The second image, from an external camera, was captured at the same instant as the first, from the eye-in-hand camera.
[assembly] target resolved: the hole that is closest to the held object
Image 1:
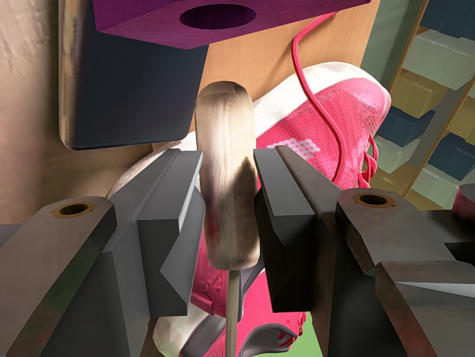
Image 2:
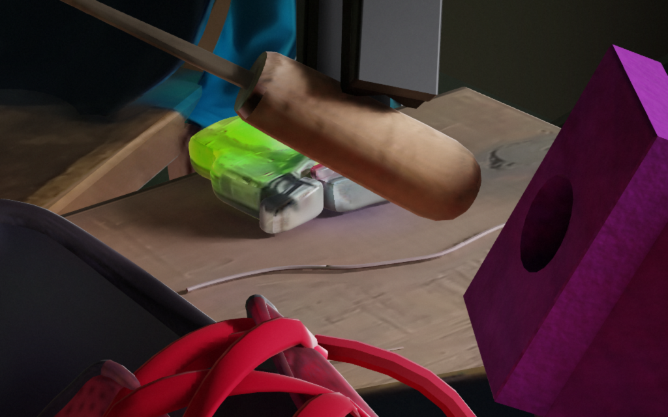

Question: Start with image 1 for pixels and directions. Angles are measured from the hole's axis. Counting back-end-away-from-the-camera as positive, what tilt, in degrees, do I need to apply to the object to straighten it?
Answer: 9 degrees
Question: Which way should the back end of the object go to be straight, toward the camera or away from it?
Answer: Away from the camera, by 9°.
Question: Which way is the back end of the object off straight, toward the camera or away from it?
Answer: Toward the camera, by 9°.
